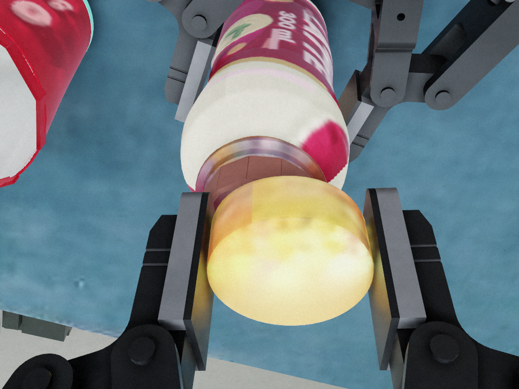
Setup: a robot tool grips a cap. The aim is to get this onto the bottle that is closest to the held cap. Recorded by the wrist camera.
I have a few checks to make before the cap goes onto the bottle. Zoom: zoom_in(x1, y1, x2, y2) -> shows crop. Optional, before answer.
zoom_in(140, 89, 440, 389)
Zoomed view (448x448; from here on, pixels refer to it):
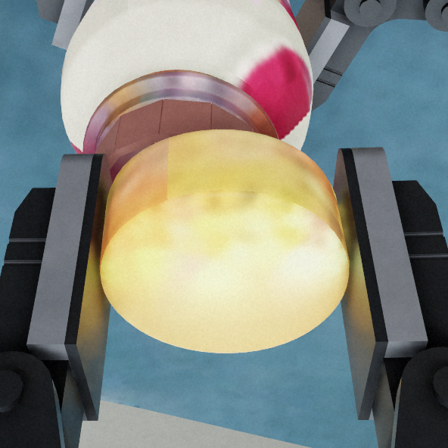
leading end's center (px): (219, 211)
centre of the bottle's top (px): (179, 212)
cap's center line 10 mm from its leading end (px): (220, 255)
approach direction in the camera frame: [0.03, -0.54, 0.84]
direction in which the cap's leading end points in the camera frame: [0.03, -0.64, 0.77]
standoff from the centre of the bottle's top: 5 mm
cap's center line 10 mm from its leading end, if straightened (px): (220, 249)
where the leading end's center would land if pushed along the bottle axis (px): (219, 196)
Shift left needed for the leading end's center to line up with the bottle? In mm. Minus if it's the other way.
+7
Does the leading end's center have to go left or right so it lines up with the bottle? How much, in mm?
7 mm left
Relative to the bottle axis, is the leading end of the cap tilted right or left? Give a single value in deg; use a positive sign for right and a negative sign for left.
0
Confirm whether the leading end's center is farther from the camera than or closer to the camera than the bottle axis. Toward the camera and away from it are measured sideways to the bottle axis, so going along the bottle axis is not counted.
closer
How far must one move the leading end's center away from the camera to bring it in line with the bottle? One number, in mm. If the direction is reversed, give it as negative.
+4
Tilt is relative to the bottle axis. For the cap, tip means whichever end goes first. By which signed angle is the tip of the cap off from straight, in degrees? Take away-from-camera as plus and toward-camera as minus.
-7°
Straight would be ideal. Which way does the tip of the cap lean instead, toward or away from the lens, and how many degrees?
Toward the lens, 7°
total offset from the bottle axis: 8 mm
